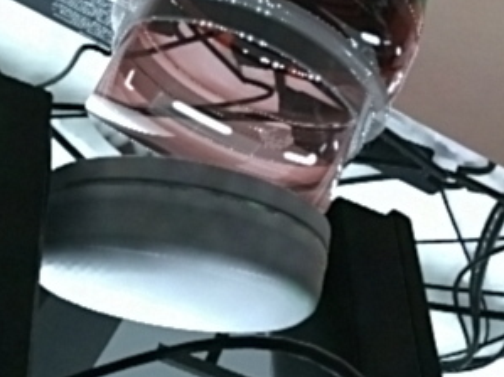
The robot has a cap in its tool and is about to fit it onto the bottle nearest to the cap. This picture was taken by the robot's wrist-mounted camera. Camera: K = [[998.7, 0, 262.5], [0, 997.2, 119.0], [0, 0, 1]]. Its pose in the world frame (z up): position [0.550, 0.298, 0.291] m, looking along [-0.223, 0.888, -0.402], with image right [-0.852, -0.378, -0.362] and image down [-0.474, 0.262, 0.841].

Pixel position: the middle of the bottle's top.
(206,159)

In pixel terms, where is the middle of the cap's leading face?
(185,213)

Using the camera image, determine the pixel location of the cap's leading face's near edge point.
(206,162)

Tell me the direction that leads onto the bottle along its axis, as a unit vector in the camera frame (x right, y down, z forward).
[0.36, -0.84, 0.40]

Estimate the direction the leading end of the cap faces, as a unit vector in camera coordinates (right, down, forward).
[0.13, -0.90, 0.42]

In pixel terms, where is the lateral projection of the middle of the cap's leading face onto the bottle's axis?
(188,198)

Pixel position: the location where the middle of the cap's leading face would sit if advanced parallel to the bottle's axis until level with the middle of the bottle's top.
(202,174)

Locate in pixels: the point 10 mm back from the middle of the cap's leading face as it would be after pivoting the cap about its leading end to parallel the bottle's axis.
(155,279)

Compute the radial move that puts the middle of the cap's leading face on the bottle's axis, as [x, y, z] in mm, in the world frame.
[1.7, -6.2, 0.0]

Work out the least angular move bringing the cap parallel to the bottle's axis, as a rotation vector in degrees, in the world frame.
[-5, 13, 0]

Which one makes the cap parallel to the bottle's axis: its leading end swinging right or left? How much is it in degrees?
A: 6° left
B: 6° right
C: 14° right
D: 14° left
C

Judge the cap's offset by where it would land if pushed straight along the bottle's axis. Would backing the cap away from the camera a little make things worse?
Yes

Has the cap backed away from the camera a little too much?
Yes

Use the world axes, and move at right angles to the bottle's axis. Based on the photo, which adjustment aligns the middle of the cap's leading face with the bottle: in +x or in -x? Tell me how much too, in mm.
1.7 mm +x
